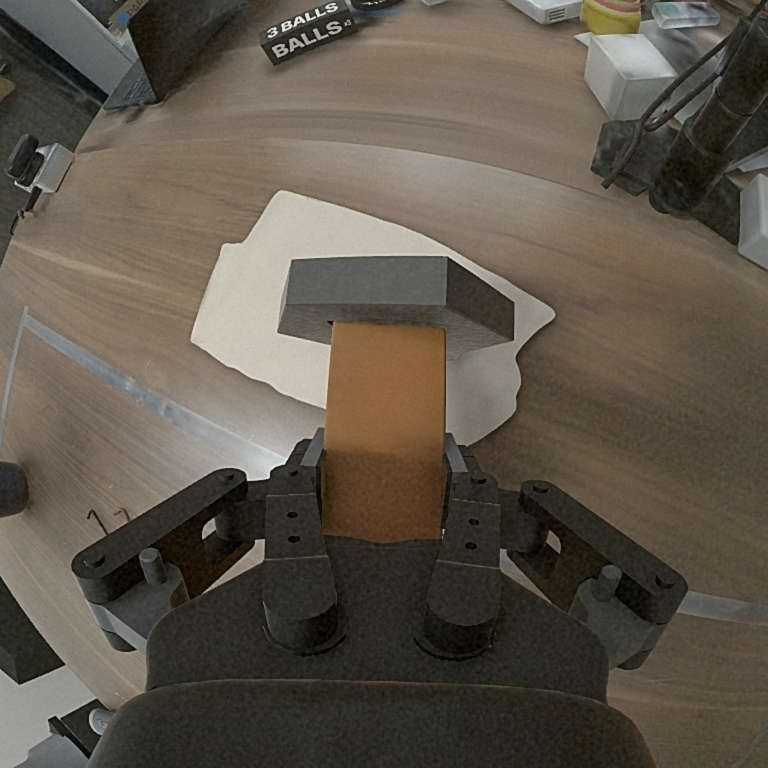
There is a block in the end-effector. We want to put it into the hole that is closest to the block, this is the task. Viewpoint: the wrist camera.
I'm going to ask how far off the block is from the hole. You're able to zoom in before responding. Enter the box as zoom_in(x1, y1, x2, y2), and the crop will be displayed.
zoom_in(220, 180, 580, 540)
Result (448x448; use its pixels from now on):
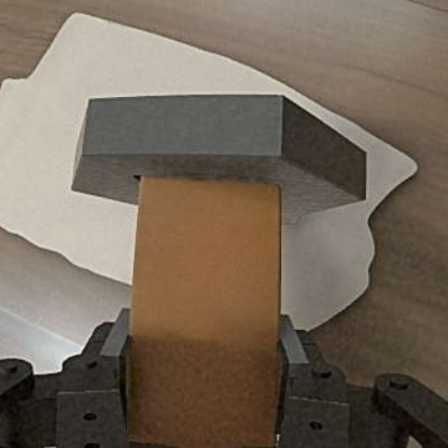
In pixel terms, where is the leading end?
(209, 206)
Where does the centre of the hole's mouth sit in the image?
(209, 193)
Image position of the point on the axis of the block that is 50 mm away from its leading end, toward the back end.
(199, 353)
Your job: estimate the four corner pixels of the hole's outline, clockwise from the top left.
(131, 175), (260, 178), (271, 209), (173, 205)
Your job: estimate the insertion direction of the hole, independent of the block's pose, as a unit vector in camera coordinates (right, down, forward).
[0.07, -0.99, 0.08]
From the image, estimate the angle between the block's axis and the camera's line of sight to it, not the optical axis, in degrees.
71 degrees
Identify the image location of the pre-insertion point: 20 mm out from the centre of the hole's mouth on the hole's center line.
(205, 246)
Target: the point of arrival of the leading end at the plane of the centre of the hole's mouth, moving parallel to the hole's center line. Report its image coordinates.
(211, 184)
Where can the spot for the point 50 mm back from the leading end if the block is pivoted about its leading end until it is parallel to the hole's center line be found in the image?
(198, 352)
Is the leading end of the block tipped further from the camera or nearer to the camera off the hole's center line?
further
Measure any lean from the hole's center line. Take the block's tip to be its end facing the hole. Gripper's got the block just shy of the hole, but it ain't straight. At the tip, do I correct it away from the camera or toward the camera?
Toward
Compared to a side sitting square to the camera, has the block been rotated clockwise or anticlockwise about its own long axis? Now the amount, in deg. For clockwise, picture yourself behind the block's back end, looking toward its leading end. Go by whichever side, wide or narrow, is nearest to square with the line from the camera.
0 degrees
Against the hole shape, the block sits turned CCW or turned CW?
CW
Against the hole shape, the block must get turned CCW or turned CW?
CCW
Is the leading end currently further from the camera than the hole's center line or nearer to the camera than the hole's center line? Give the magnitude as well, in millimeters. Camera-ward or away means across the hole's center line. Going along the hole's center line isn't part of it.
Can't tell exactly from this view: probably between 19.0 mm nearer and 9.0 mm nearer. A closer look or another angle would help.
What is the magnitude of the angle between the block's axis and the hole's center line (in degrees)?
9 degrees
